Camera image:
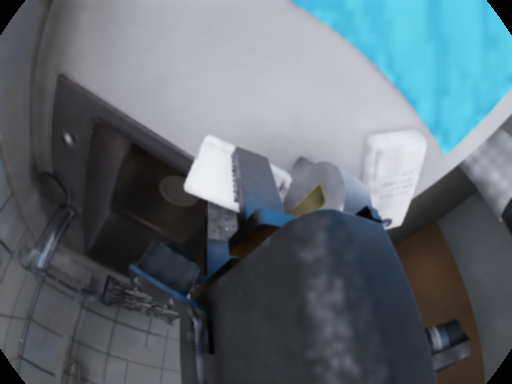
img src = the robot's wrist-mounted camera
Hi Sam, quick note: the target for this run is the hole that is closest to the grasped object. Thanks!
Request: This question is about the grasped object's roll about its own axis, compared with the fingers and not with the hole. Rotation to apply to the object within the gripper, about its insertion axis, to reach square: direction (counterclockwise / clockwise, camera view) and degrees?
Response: clockwise, 25°
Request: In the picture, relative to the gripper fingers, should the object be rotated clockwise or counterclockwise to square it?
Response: It should be rotated clockwise.
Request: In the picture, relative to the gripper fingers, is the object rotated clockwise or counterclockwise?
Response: It's rotated counterclockwise.
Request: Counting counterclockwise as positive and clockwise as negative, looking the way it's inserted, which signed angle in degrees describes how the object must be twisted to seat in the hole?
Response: -26°
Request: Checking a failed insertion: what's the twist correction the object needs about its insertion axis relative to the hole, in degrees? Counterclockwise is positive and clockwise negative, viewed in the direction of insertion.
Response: -26°
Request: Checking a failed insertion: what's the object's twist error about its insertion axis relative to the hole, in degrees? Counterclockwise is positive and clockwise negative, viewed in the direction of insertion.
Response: 26°
